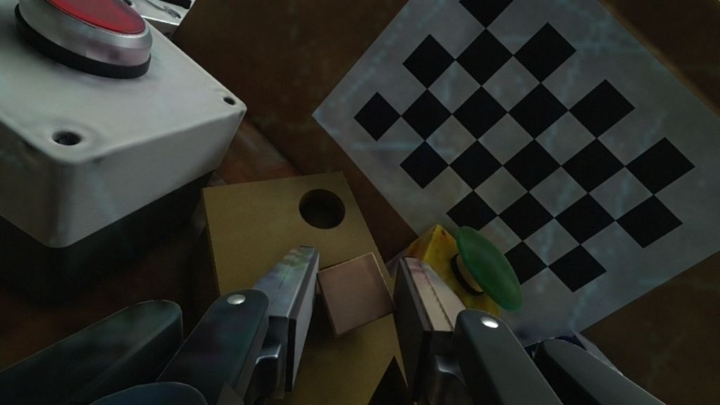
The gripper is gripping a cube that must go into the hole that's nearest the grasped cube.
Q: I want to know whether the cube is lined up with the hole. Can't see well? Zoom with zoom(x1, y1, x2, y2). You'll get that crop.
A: zoom(260, 230, 430, 400)
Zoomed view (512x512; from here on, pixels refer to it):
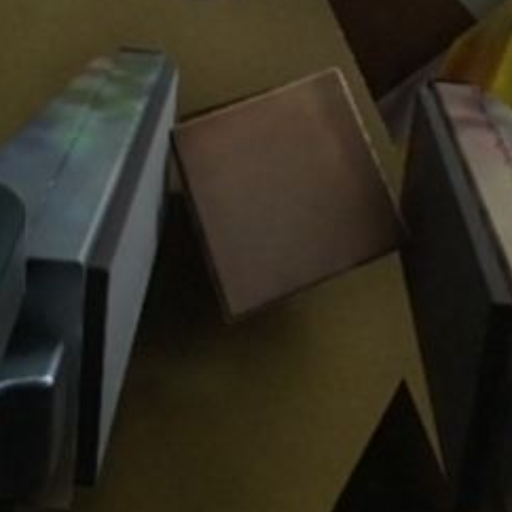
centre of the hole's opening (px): [279, 169]
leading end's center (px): [275, 210]
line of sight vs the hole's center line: 24°
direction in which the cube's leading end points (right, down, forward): [-0.09, 0.45, 0.89]
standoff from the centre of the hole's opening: 3.9 mm
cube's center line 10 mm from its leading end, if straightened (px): [301, 186]
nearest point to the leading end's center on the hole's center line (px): [287, 160]
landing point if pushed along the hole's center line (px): [266, 218]
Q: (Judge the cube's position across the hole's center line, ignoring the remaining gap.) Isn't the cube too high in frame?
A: No
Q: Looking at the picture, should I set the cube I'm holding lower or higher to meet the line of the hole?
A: higher
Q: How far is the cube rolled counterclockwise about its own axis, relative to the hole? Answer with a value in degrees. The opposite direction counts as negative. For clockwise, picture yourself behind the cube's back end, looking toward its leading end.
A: 0
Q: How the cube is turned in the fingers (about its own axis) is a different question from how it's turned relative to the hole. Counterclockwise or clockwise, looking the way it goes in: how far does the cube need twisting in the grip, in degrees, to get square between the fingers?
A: clockwise, 26 degrees
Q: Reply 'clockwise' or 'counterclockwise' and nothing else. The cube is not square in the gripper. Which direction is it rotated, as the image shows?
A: counterclockwise
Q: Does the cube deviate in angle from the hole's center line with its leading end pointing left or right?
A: right
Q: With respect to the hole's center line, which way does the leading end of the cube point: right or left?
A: right
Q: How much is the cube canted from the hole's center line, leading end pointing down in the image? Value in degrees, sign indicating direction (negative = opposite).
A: -8
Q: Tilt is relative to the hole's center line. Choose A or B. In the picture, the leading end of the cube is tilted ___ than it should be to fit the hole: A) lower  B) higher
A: B
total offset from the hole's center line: 6.5 mm
